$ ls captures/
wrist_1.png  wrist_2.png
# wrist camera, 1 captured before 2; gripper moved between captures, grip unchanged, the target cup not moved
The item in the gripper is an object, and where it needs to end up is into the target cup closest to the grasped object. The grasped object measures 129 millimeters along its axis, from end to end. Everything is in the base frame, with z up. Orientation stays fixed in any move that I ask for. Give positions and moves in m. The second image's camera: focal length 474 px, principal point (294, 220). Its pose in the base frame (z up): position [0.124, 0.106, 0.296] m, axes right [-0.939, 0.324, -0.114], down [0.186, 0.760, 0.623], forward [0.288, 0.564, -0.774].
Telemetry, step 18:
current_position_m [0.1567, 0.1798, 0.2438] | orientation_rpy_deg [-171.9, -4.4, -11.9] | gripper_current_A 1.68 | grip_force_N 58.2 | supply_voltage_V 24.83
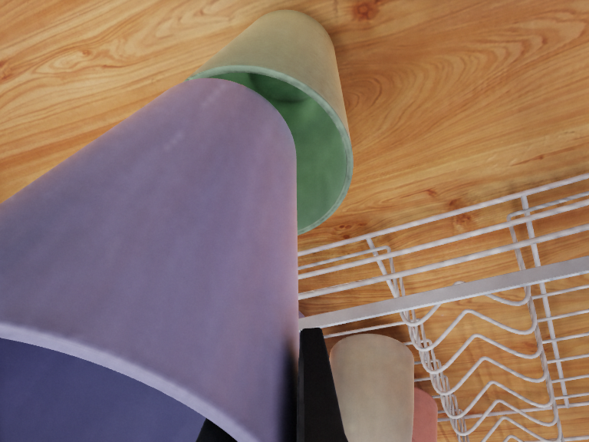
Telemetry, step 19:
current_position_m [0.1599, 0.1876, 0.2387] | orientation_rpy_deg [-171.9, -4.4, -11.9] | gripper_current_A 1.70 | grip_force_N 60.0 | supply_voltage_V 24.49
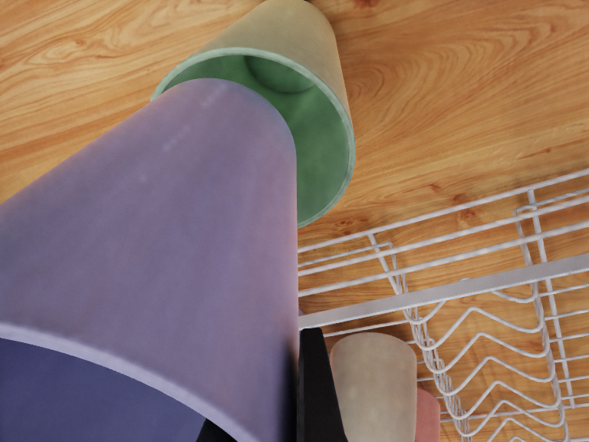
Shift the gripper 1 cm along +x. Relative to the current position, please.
[0.0100, 0.0000, 0.0000]
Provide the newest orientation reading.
[-171.9, -4.4, -11.9]
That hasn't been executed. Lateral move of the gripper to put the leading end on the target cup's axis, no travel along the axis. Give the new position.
[0.1525, 0.1955, 0.2387]
